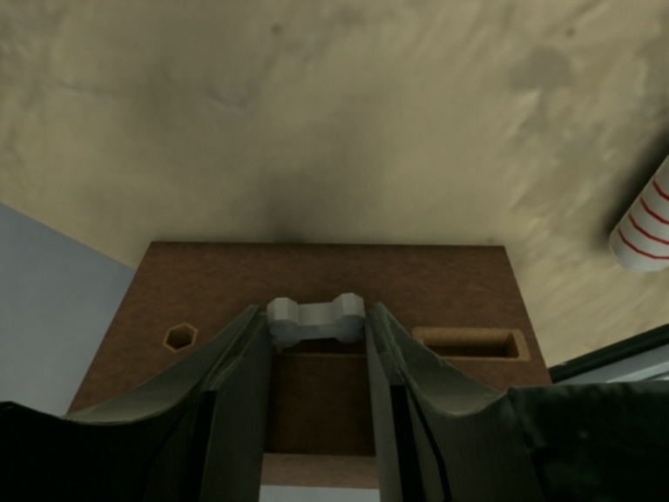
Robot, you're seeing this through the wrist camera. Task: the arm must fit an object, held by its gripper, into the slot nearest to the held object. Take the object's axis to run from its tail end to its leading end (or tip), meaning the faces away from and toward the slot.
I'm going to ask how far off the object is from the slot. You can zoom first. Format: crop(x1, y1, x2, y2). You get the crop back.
crop(210, 240, 410, 440)
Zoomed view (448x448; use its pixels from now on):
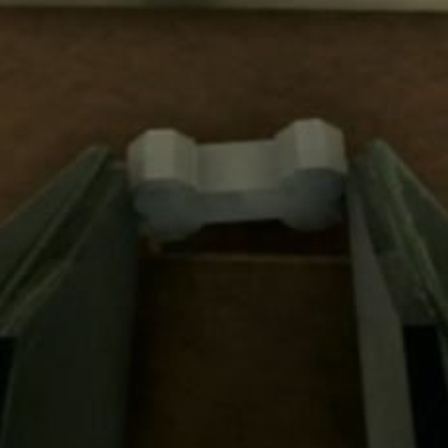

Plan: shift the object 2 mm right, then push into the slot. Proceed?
No. Swing the object's tail end 4° farther from the camera, pivoting on its leading end. Roll it 6° clockwise, as seen from its tail end. Then make that move, and slide it straight in.

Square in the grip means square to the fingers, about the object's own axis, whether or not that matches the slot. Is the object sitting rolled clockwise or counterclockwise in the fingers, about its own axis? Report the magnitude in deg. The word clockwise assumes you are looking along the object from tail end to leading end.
2° counterclockwise

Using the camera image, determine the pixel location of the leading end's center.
[240, 210]

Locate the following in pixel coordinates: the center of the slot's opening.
[252, 224]

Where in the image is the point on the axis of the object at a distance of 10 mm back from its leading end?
[237, 176]

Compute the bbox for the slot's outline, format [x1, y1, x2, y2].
[147, 194, 355, 256]

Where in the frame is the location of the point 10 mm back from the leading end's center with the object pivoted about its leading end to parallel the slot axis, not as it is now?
[237, 172]

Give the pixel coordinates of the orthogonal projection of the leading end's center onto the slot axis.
[251, 206]

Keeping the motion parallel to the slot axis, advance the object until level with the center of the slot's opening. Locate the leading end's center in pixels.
[242, 228]
